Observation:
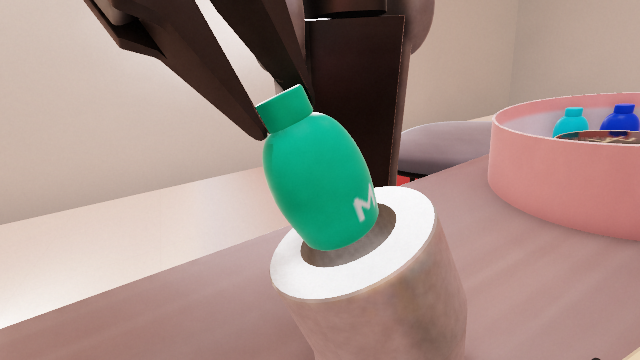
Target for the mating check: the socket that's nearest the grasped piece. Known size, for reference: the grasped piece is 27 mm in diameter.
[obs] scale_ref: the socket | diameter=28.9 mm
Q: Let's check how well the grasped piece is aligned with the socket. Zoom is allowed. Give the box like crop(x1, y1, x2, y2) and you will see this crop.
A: crop(230, 0, 550, 320)
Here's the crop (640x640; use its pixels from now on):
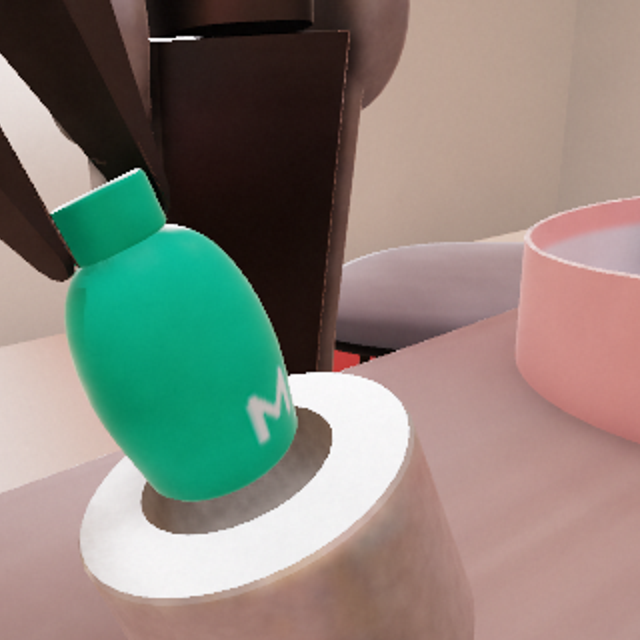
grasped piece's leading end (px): (224, 452)
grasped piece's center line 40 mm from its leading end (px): (97, 197)
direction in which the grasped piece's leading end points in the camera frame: [0.42, 0.85, 0.32]
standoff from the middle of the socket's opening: 0.2 mm
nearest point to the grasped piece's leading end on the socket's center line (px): (232, 461)
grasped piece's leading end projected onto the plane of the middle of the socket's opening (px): (225, 453)
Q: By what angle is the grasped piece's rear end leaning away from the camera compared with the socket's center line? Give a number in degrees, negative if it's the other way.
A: -1
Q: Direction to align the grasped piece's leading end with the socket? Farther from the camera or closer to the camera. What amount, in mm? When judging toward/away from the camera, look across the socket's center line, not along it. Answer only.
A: closer, 3.4 mm
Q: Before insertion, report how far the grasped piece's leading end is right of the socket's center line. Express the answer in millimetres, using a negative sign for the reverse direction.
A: -0.4
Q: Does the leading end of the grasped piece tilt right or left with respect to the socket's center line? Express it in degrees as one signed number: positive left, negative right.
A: -1
